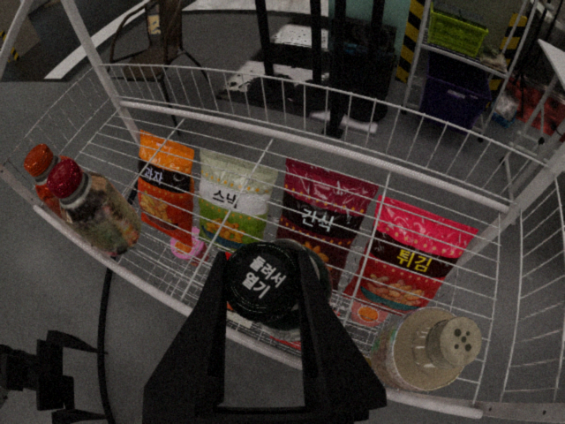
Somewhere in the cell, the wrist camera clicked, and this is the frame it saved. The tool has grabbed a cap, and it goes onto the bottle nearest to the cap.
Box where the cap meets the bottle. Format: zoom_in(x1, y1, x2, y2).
zoom_in(150, 160, 370, 380)
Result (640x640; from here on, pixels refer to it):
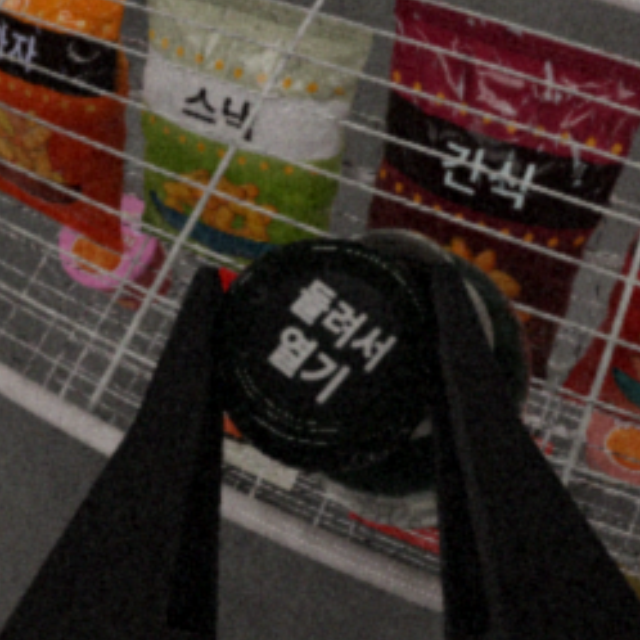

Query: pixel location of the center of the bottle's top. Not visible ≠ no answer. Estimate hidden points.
(384, 301)

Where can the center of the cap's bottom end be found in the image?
(326, 367)

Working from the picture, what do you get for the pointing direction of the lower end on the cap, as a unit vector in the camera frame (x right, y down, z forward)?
[-0.06, 0.49, 0.87]

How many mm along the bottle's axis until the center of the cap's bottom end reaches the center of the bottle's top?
12.2 mm

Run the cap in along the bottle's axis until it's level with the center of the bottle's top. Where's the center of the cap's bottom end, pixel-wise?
(334, 384)

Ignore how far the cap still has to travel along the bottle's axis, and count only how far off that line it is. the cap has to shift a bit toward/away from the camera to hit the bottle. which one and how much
away, 12.6 mm

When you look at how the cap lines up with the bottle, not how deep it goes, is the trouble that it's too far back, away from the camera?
No

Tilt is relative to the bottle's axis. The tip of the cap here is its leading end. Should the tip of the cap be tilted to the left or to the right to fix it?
The tip should be tilted to the right.

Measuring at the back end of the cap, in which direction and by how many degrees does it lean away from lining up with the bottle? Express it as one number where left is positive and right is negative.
-7°

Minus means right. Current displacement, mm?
14.0 mm

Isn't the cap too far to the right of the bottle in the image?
No
